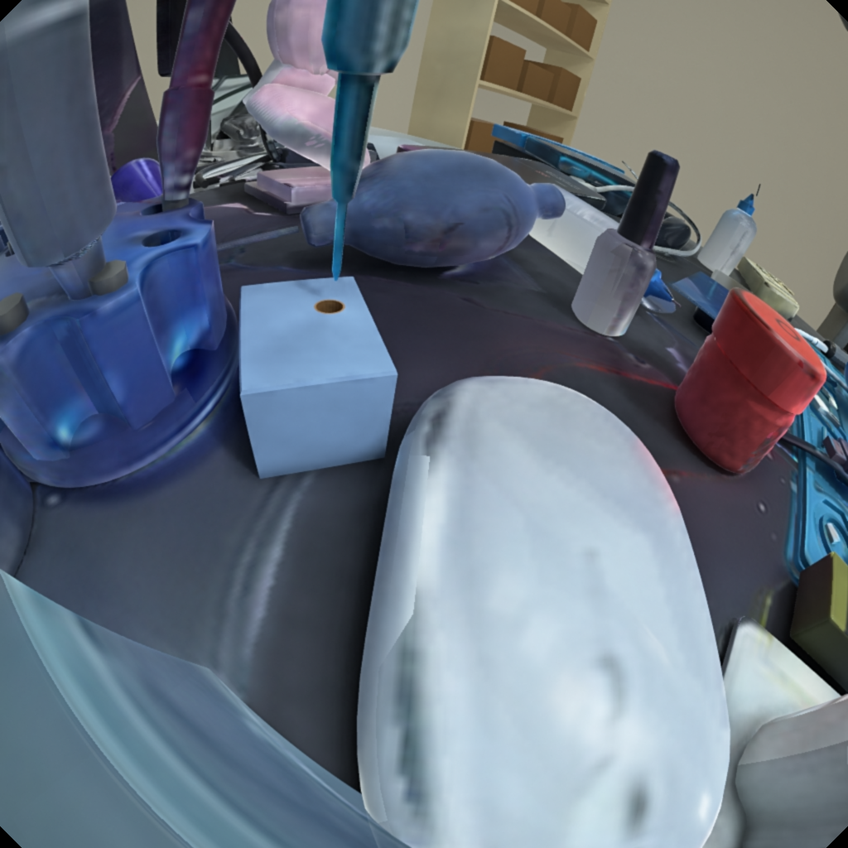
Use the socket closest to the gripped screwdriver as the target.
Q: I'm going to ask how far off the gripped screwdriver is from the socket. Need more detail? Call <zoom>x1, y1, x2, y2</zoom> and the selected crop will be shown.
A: <zoom>210, 100, 450, 340</zoom>
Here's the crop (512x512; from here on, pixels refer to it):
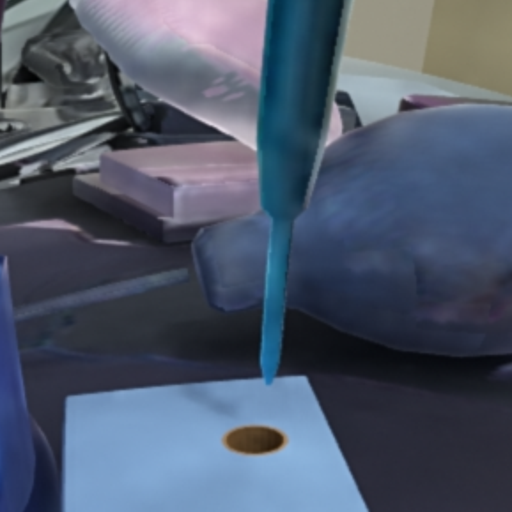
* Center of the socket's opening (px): x=255, y=439
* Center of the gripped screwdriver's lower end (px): x=268, y=383
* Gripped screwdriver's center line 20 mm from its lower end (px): x=284, y=193
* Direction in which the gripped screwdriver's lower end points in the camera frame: [-0.19, 0.59, 0.79]
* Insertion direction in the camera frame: [-0.17, 0.67, 0.72]
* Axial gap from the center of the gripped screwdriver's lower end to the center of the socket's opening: 5.4 mm
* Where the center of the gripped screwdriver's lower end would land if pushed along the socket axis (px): x=266, y=430
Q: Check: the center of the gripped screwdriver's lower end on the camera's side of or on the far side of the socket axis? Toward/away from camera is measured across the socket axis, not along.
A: Far side
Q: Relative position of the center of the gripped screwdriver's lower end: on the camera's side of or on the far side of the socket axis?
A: Far side
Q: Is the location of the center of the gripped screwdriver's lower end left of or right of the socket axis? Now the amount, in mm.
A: 1.1 mm right
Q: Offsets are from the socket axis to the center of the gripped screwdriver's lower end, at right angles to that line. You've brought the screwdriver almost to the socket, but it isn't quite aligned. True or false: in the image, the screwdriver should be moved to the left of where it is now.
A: True
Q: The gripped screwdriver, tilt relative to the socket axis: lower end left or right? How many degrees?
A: 1° left
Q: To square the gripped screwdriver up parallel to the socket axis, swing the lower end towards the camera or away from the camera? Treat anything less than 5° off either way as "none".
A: Towards
